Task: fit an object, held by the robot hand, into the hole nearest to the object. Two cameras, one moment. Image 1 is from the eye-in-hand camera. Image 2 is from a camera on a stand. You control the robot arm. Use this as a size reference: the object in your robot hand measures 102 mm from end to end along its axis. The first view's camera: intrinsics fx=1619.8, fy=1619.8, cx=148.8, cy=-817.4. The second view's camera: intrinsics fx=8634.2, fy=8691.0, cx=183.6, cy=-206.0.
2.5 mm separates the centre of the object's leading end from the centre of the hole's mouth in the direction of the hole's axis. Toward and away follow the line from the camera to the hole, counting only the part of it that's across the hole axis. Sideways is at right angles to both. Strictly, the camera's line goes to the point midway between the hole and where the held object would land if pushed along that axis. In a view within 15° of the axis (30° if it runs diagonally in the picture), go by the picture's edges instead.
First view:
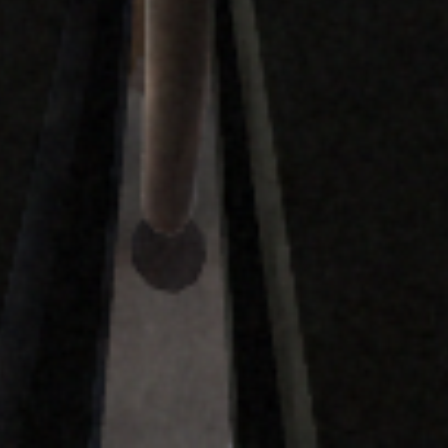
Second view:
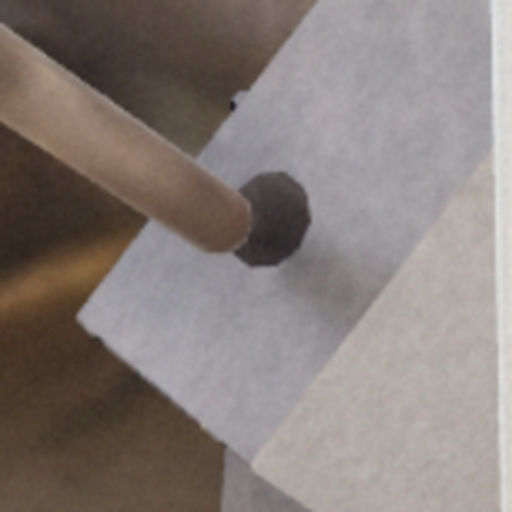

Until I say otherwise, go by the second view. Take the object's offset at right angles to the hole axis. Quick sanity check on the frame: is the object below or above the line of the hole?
Below
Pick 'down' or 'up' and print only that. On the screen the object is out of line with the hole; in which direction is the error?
down
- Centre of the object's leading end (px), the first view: (168, 216)
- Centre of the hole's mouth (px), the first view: (168, 250)
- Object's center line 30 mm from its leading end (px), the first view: (166, 48)
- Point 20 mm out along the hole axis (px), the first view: (164, 150)
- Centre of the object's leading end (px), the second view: (235, 231)
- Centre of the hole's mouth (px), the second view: (266, 220)
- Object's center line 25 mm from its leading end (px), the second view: (42, 104)
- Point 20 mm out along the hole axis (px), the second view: (120, 115)
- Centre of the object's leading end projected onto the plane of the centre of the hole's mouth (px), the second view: (253, 244)
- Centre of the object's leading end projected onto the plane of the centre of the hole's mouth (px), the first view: (169, 228)
